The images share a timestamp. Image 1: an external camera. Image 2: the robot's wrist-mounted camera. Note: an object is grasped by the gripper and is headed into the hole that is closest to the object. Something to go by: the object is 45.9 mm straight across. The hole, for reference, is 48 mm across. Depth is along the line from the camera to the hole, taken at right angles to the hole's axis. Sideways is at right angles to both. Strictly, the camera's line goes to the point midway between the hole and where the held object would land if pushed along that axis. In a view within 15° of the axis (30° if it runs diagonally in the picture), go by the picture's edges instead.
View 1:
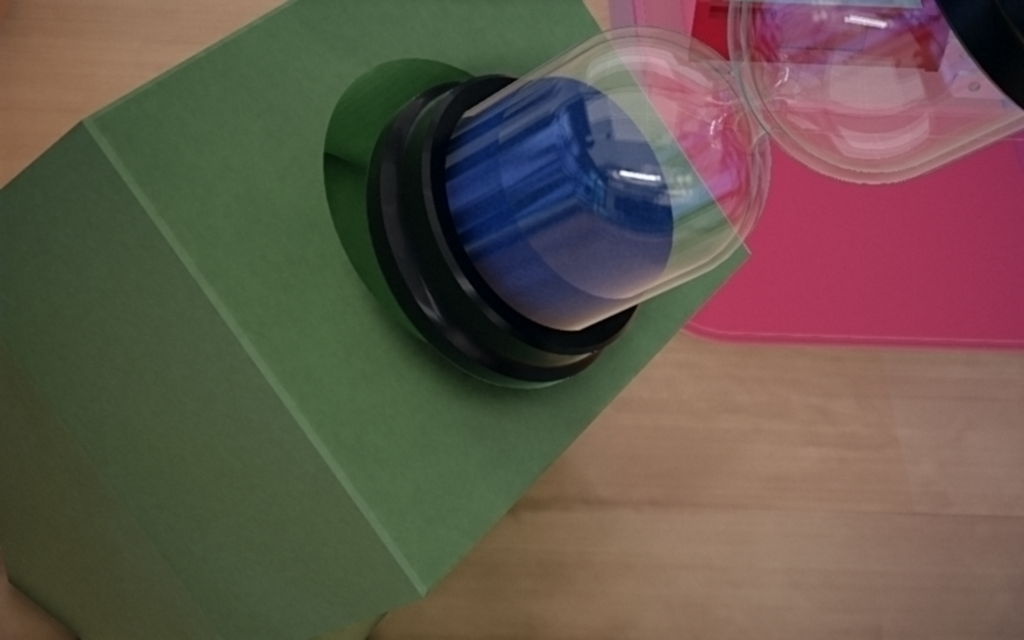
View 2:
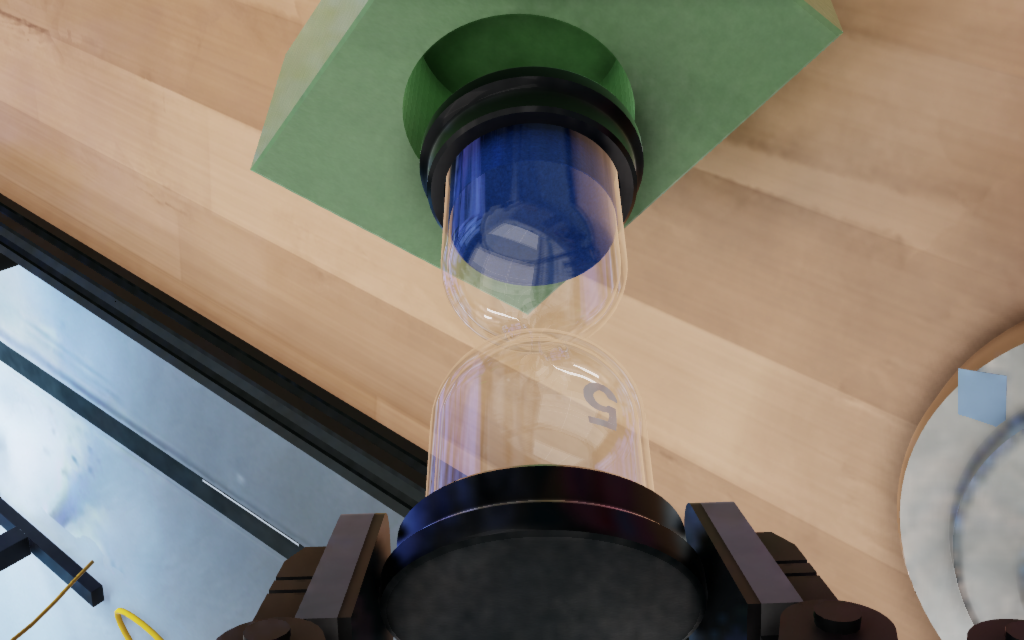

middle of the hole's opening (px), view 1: [458, 207]
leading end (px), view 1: [490, 238]
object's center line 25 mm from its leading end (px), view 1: [608, 175]
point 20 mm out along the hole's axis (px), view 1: [546, 154]
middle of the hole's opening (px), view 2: [518, 118]
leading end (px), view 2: [531, 158]
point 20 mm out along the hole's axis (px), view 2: [517, 180]
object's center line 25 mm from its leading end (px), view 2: [533, 240]
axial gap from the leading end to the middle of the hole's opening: 5.1 mm
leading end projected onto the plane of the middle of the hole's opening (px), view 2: [531, 143]
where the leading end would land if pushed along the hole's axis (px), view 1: [468, 251]
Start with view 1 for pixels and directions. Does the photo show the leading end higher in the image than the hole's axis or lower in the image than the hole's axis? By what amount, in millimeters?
6.4 mm lower
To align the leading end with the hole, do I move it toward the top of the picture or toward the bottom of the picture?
up
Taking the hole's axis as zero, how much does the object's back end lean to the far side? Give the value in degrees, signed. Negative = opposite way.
0
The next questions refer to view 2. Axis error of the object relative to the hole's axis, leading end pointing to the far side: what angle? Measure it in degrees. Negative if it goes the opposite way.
0
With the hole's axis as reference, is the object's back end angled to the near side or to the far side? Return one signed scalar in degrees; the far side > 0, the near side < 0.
0
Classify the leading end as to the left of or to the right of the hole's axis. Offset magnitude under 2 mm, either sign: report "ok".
right
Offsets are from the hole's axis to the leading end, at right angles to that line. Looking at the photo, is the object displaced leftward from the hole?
No
